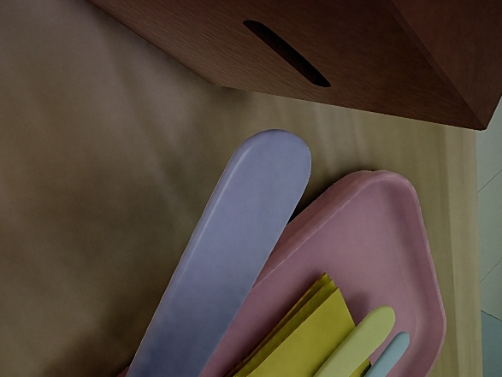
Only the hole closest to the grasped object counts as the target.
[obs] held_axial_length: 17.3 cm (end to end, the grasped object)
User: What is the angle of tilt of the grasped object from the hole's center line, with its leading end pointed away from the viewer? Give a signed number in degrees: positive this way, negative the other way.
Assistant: -4
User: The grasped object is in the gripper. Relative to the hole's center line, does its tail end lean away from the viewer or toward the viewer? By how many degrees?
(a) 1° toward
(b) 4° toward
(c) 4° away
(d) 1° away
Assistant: c
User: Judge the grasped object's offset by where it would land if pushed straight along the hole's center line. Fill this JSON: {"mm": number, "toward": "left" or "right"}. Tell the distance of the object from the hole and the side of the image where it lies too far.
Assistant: {"mm": 7, "toward": "right"}
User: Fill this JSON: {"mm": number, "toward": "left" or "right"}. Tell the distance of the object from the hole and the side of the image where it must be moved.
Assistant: {"mm": 7, "toward": "left"}
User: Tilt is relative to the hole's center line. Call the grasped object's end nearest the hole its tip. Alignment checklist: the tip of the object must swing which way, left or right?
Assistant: left
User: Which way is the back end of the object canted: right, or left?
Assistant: It's canted left.
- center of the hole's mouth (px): (291, 56)
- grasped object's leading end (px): (295, 135)
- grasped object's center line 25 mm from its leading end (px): (231, 249)
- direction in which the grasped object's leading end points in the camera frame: [0.49, -0.87, -0.02]
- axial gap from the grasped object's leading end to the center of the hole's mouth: 13 mm
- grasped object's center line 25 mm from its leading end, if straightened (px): (237, 254)
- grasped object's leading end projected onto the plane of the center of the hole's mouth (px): (326, 73)
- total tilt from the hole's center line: 5°
